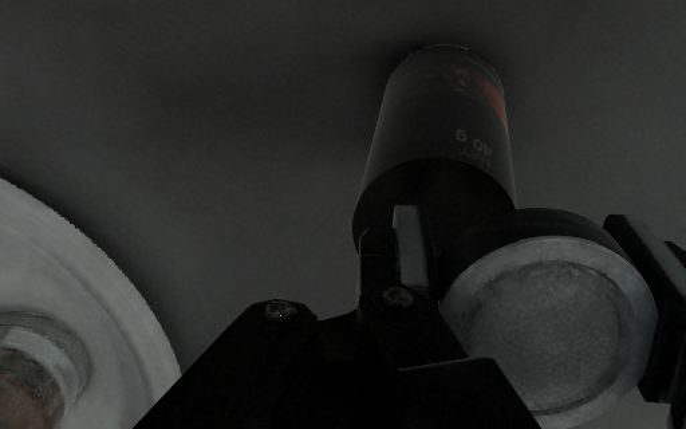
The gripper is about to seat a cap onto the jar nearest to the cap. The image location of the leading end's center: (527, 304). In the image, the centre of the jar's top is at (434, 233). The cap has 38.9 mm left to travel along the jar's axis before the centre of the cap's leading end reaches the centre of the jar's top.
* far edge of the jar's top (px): (438, 302)
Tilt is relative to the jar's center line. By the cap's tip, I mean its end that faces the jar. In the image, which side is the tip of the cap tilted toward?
Left
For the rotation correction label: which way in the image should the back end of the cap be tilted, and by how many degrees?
Left, 9°
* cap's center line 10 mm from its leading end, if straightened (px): (531, 337)
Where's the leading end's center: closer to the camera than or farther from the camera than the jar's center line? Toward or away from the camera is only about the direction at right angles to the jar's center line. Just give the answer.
closer
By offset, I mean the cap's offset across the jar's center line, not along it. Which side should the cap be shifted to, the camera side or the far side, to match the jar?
The far side, 6 mm.
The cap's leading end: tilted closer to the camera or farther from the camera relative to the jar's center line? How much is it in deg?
farther, 4 deg
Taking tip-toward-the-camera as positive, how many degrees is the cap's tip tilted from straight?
-4 degrees
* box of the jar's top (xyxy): [352, 158, 519, 300]
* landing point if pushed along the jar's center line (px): (516, 207)
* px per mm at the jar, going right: 4.2
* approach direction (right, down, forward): [0.14, -0.48, 0.86]
